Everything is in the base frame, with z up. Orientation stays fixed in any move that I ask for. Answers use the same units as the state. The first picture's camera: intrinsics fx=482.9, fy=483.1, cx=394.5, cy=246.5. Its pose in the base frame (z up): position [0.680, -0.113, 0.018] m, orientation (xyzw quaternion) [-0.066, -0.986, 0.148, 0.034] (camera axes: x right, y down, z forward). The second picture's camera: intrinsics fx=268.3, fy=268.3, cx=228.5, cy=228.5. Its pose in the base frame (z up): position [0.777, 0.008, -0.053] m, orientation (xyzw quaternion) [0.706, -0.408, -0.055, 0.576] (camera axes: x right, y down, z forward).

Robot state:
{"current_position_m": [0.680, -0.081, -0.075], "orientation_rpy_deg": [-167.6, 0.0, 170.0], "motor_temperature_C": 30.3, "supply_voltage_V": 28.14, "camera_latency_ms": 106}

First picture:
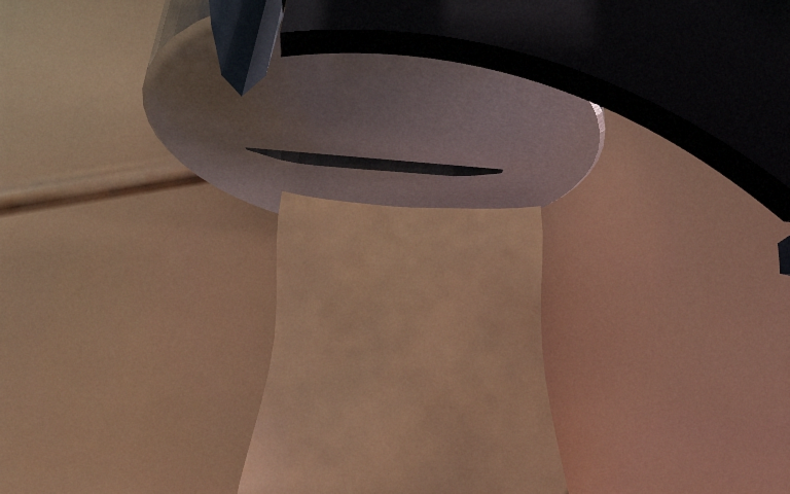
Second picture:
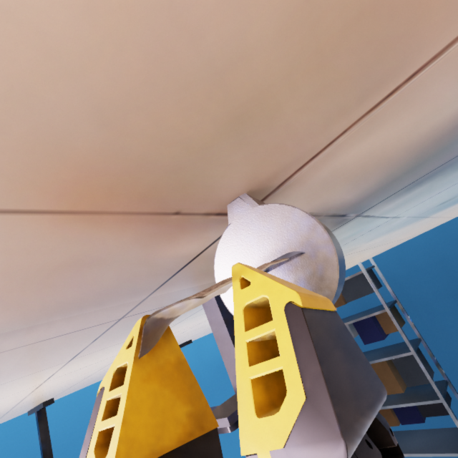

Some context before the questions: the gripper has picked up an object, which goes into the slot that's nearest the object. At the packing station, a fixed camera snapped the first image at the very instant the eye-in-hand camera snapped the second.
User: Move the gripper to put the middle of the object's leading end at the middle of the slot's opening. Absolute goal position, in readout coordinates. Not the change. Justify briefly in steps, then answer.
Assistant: Now at [0.680, -0.081, -0.075]
Move by [0.007, -0.010, 0.000]
x: 0.680 + 0.007 = 0.687
y: -0.081 - 0.010 = -0.091
z: -0.075 + 0.000 = -0.075
So: [0.687, -0.091, -0.075]
